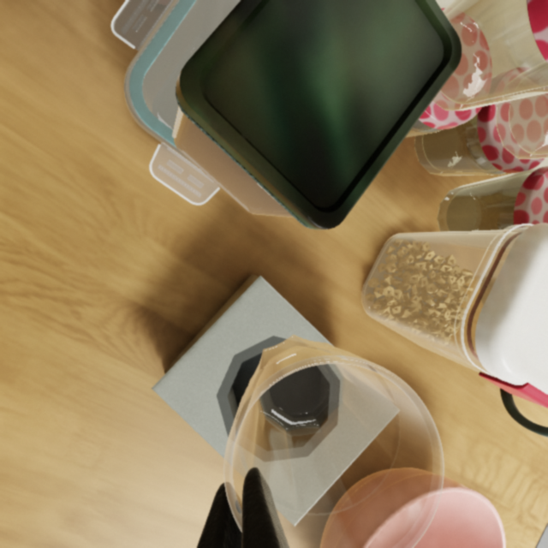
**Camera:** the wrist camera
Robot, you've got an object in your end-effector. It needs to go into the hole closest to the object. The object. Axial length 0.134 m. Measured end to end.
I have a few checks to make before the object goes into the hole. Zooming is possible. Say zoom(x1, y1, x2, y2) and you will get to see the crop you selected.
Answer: zoom(210, 270, 440, 500)
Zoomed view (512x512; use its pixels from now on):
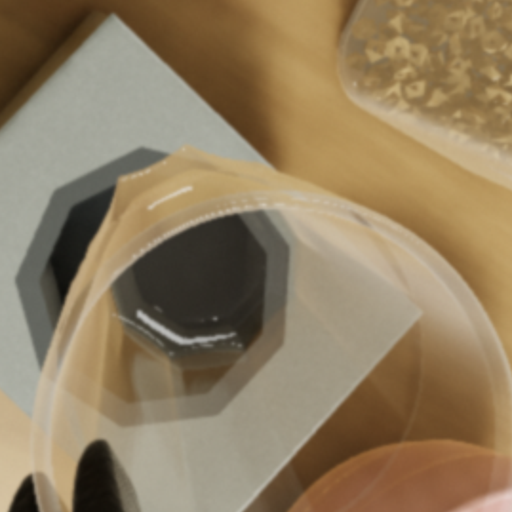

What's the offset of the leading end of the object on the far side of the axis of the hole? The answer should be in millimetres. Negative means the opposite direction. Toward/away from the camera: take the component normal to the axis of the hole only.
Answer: -7.9

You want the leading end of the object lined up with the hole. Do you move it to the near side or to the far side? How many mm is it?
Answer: Far side, 7.9 mm

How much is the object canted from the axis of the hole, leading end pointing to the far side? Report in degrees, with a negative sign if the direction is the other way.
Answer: 0
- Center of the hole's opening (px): (155, 287)
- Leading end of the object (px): (196, 251)
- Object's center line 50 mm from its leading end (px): (215, 296)
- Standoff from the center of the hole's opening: 2.0 mm
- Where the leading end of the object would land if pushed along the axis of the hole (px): (196, 249)
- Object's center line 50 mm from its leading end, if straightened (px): (216, 296)
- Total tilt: 0°
